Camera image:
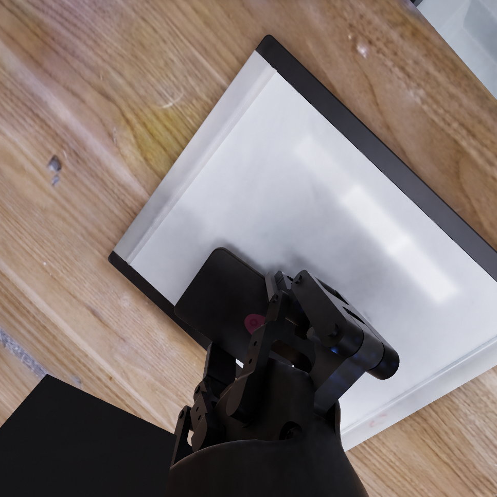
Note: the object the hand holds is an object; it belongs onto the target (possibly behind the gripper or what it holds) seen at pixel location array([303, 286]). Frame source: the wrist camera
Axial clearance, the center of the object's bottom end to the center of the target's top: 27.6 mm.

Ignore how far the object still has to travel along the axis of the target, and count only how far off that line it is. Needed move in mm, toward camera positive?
21.4 mm

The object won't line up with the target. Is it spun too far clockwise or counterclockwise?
It's spun 6.5° too far counterclockwise.

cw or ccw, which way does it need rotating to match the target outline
cw

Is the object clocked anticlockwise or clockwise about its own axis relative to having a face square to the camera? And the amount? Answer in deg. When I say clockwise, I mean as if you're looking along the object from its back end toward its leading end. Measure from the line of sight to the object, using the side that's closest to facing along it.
21.2 deg clockwise

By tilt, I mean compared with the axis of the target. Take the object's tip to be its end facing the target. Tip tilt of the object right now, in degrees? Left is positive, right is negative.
+2.4°

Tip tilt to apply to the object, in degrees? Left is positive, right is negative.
-2.4°
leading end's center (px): [247, 315]
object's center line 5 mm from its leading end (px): [247, 318]
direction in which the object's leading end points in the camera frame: [0.18, -0.28, 0.94]
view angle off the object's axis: 27.6 deg
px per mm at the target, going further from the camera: 1.2
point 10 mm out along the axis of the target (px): [303, 290]
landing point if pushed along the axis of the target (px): [253, 300]
